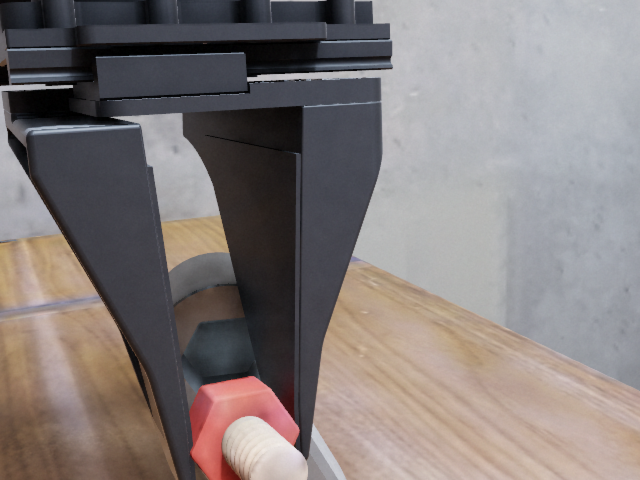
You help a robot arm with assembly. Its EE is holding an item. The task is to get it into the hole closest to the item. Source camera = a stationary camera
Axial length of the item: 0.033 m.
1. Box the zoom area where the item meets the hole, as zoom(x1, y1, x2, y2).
zoom(70, 190, 360, 480)
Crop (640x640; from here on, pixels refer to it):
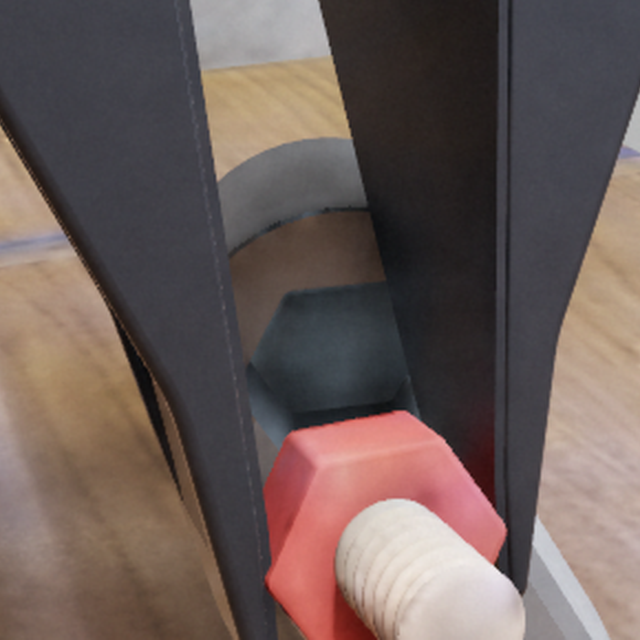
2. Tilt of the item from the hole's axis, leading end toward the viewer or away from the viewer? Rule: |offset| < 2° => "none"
away
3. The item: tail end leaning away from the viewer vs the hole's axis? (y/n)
no
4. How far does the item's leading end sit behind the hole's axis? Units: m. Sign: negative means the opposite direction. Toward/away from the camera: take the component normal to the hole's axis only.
0.003
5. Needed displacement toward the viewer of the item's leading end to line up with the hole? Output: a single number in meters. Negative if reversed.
0.003
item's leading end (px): [354, 520]
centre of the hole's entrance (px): [349, 378]
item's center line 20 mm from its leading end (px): [416, 583]
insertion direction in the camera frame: [-0.20, -0.21, 0.96]
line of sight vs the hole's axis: 22°
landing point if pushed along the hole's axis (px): [329, 405]
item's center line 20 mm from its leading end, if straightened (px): [374, 615]
